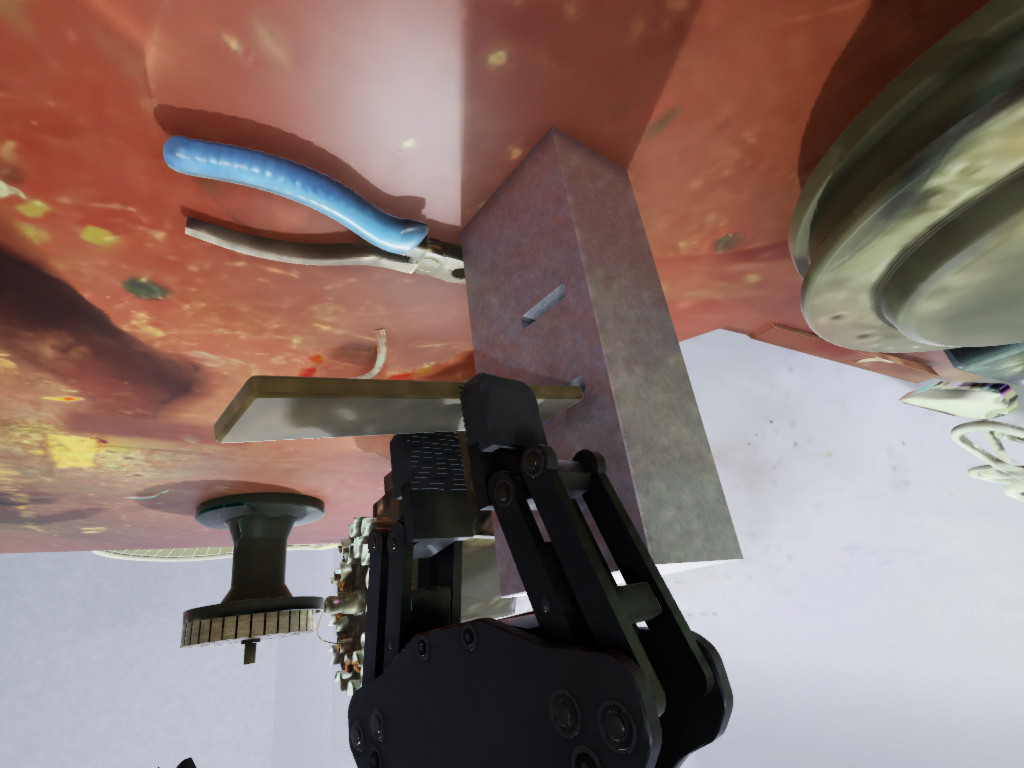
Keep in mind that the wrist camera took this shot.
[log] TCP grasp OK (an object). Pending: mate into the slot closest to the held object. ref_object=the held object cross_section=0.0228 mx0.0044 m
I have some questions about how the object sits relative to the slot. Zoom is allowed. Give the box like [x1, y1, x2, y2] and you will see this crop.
[310, 210, 670, 570]
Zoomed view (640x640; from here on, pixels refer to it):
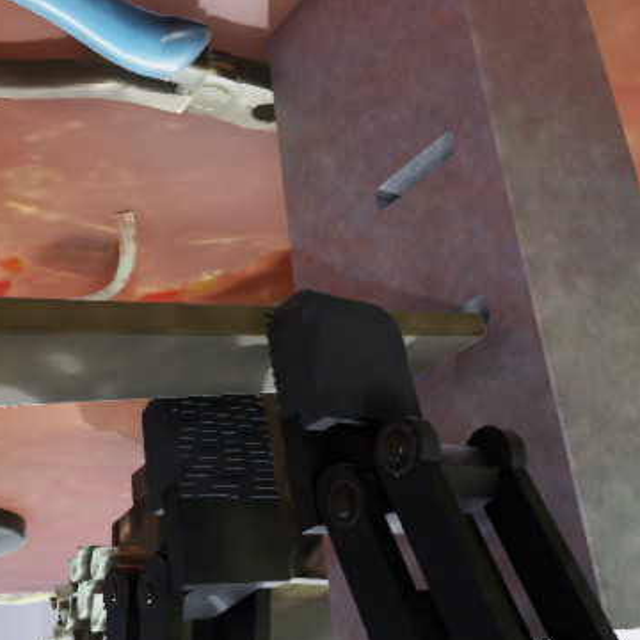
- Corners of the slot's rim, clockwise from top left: x=399, y=343, x=484, y=291, x=490, y=319, x=403, y=370
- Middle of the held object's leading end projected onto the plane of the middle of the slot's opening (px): x=453, y=352
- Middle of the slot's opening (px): x=442, y=332
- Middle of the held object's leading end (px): x=439, y=350
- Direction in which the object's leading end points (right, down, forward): [0.70, 0.02, 0.71]
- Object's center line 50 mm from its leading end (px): x=212, y=353
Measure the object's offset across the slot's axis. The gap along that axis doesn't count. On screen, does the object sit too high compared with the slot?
No
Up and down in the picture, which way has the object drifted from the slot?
Down
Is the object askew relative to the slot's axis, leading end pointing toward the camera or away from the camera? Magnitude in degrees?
Away, 10 degrees
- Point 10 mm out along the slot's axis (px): x=400, y=324
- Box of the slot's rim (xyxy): [399, 291, 490, 370]
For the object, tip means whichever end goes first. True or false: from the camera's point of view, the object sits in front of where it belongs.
True
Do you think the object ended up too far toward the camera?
Yes
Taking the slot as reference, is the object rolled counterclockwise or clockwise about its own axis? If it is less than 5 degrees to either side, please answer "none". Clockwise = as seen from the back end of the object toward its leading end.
none
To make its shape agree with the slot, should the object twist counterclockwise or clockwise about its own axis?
Clockwise
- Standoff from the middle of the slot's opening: 3.2 mm
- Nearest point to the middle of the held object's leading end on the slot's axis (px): x=429, y=329
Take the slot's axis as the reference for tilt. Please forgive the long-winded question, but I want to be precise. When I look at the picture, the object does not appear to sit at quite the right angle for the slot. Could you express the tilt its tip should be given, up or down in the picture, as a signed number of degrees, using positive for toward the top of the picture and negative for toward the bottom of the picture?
-7°
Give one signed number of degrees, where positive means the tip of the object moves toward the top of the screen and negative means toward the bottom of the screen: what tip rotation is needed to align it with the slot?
-7
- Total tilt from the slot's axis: 12 degrees
